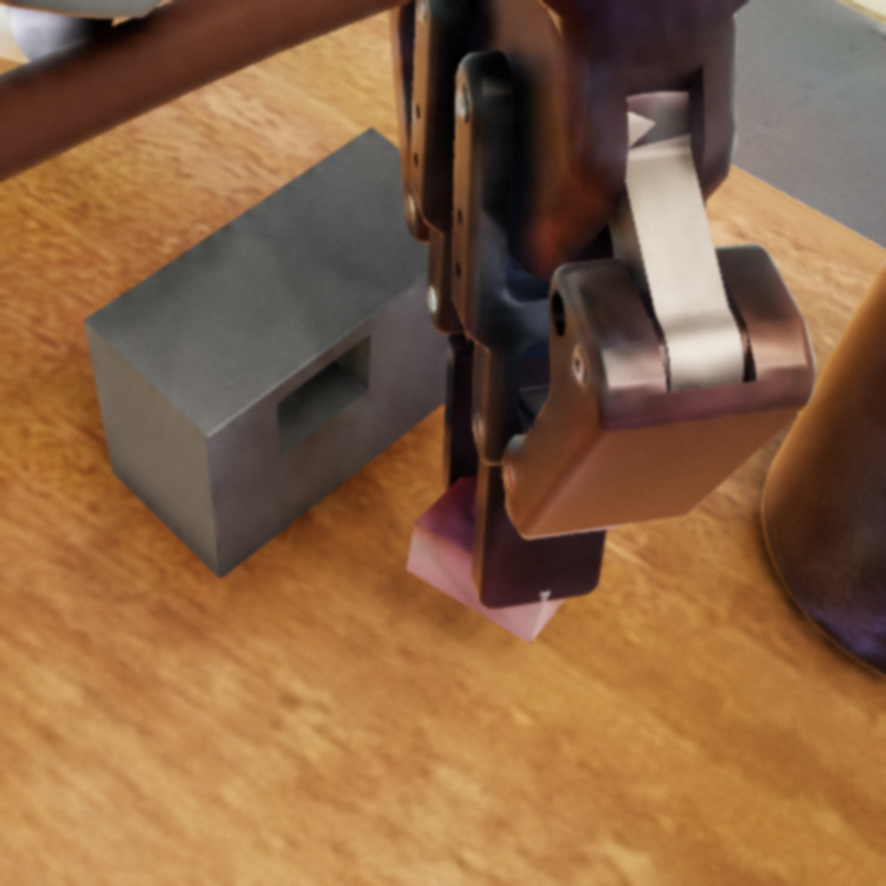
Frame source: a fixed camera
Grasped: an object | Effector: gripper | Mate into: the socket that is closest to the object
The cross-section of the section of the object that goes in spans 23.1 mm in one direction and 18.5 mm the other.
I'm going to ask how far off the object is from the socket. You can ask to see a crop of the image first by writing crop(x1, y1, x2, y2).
crop(200, 200, 640, 640)
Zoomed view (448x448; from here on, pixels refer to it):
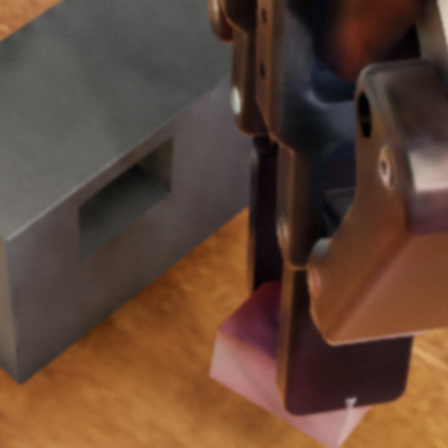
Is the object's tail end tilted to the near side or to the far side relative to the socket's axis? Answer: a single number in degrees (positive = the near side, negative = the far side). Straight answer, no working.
-3.8
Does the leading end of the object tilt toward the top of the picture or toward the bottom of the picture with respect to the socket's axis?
Down
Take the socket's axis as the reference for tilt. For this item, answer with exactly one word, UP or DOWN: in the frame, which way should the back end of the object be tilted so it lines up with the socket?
DOWN
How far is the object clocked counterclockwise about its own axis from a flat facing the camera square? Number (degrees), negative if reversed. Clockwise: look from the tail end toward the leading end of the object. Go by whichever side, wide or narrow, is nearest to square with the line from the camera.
-27.7
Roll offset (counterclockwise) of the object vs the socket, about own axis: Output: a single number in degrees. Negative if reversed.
-1.3
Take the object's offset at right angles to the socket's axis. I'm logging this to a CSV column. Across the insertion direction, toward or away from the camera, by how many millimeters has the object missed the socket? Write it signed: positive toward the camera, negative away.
2.4
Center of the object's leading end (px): (254, 311)
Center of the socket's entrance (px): (126, 199)
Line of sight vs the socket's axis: 65.8°
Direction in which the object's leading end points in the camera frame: [-0.77, -0.58, 0.28]
